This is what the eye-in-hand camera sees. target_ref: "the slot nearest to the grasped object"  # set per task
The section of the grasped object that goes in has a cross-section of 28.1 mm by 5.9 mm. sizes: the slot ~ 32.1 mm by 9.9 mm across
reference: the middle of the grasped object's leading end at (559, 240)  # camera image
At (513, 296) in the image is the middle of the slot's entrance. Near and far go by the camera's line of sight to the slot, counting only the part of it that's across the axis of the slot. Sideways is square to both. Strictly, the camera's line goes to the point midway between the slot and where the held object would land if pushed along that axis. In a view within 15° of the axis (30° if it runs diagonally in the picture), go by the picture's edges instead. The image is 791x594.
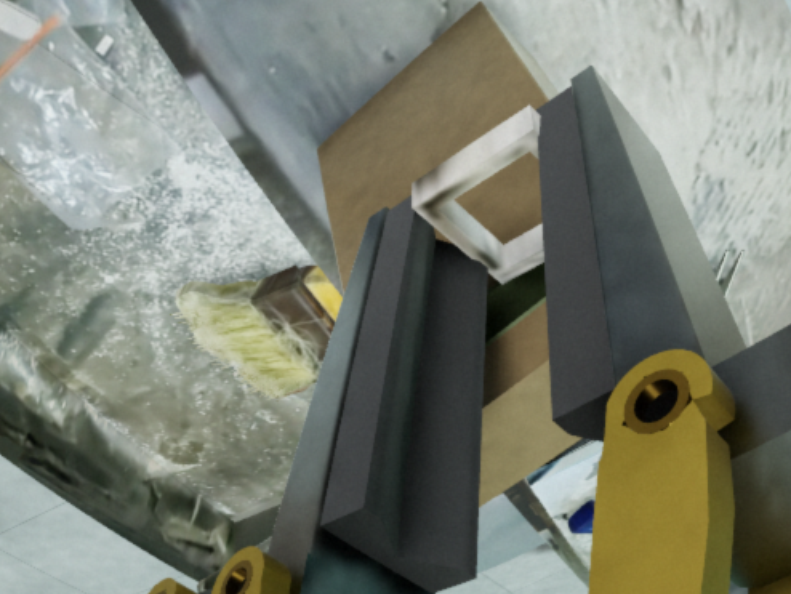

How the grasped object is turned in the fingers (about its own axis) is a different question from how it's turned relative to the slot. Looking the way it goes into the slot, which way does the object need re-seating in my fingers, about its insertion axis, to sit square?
Counterclockwise
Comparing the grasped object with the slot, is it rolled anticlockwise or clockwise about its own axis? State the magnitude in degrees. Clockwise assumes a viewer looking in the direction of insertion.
Clockwise, 15.2°
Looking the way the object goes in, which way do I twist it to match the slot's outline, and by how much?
Counterclockwise, 15.2°
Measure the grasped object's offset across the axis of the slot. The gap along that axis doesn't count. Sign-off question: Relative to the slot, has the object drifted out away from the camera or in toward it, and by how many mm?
In toward the camera, 0.7 mm
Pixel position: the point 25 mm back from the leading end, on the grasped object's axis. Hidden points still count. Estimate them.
(474, 170)
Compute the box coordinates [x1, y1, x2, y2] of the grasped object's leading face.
[500, 194, 624, 284]
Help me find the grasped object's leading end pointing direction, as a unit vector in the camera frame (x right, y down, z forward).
[0.60, 0.51, 0.62]
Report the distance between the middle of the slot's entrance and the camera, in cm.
14.7 cm
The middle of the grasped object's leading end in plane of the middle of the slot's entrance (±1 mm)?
Yes
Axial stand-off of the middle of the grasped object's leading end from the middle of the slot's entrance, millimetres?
0.5 mm
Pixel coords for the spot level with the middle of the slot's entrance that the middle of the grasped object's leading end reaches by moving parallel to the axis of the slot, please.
(560, 242)
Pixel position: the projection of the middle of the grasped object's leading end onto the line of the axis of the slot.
(512, 295)
